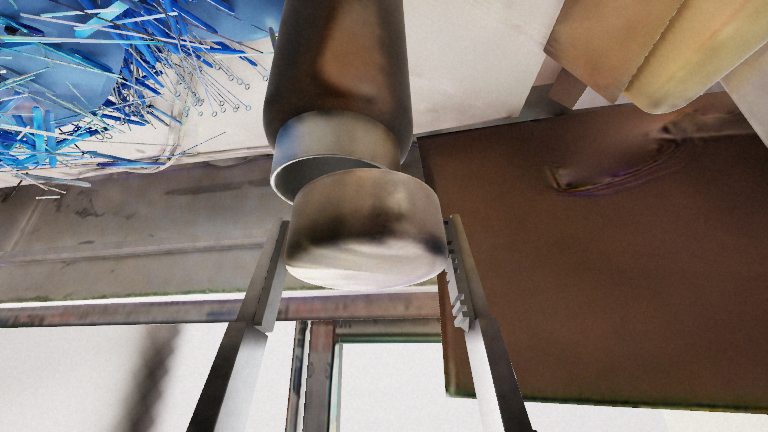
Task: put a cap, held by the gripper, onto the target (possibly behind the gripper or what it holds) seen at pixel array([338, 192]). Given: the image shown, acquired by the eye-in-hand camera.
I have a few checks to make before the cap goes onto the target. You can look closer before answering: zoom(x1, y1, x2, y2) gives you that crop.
zoom(230, 40, 530, 340)
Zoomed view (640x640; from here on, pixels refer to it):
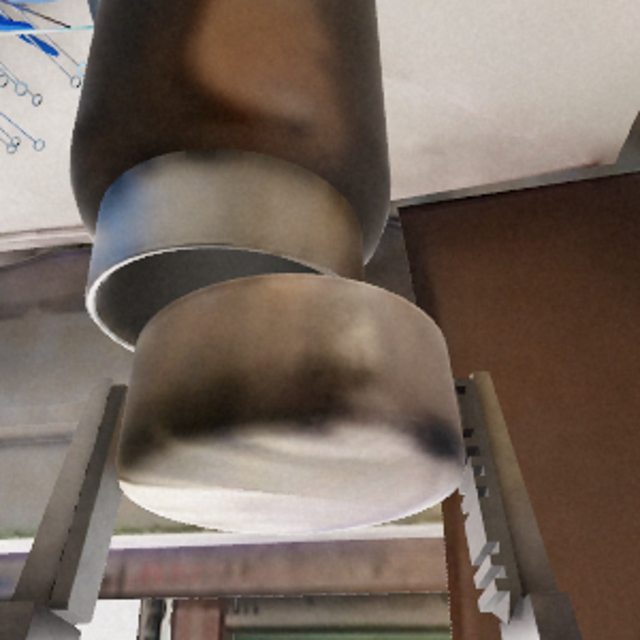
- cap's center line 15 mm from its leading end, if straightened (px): [293, 440]
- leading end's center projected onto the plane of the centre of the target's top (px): [294, 337]
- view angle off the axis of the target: 62.7°
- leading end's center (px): [293, 375]
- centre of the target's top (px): [231, 324]
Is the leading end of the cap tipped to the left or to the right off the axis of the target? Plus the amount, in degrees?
0.2° right
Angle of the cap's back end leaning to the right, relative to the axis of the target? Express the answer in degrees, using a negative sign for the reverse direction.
-0.2
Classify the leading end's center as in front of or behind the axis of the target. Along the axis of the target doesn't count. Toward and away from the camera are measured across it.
behind
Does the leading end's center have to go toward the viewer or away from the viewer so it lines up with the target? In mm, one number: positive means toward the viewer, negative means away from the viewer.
5
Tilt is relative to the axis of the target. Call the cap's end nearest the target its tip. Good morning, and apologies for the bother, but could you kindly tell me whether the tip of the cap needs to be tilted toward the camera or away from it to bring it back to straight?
Toward
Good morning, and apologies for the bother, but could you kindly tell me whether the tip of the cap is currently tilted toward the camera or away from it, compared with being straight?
Away
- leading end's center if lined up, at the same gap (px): [229, 364]
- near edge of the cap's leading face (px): [306, 273]
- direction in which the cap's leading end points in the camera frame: [-0.04, -0.86, 0.51]
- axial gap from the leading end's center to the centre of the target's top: 9 mm
